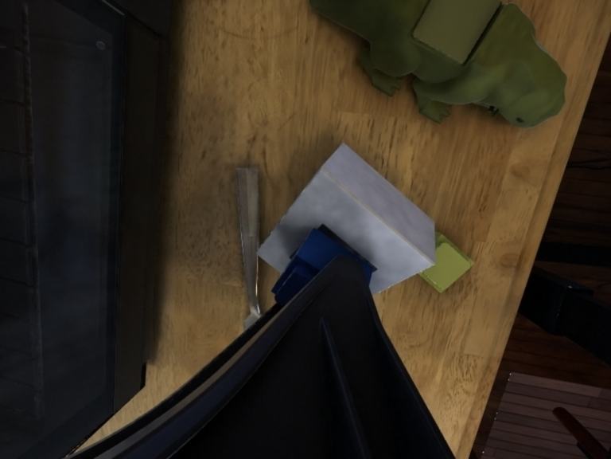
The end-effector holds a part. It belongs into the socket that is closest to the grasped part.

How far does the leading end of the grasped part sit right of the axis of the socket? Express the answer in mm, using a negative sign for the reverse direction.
-0.6

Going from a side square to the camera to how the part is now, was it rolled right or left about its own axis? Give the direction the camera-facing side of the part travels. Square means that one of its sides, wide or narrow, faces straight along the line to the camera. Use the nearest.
right

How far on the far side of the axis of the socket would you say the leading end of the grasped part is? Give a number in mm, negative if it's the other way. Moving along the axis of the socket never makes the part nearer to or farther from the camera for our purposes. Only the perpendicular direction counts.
0.2

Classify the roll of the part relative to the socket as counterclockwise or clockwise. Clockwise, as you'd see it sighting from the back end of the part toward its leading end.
counterclockwise

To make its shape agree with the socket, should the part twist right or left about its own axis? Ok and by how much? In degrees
right, 7.0°
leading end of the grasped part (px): (326, 265)
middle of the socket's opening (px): (329, 262)
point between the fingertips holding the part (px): (323, 275)
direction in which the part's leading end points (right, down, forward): [0.37, -0.56, 0.74]
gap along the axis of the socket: 2.3 mm
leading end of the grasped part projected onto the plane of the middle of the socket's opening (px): (328, 262)
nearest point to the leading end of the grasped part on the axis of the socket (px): (328, 266)
